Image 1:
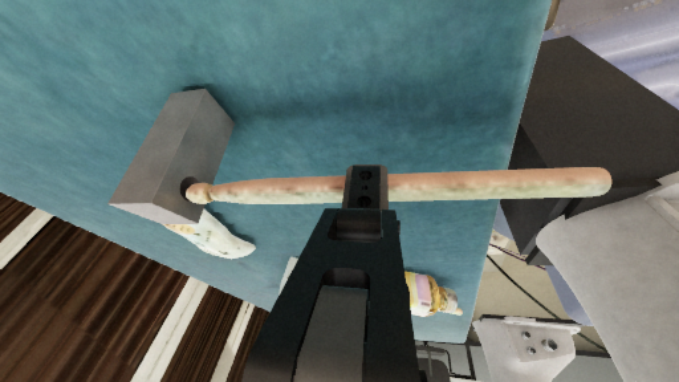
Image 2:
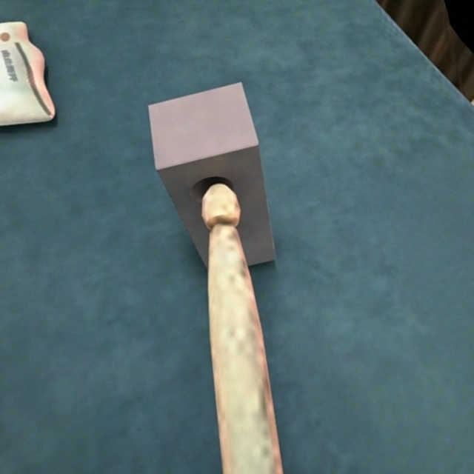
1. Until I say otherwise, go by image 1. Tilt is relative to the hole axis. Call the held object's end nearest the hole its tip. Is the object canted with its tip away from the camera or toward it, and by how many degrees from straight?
Tip toward the camera, 5°
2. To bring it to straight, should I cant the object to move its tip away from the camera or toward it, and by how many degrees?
Tip away from the camera, 5°
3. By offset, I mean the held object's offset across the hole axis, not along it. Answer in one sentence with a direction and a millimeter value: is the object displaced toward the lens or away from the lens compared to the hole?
It is displaced 4.9 mm toward the lens.
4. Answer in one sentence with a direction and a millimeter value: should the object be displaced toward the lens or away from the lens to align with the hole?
It should be displaced 4.9 mm away from the lens.
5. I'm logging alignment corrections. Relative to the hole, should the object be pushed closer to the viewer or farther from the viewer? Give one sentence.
It should be pushed farther from the viewer.
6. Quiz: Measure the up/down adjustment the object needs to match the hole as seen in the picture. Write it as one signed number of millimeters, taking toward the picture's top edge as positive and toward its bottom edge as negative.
+3.0 mm
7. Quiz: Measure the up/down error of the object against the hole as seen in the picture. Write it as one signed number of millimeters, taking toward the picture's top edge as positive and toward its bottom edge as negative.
-3.0 mm
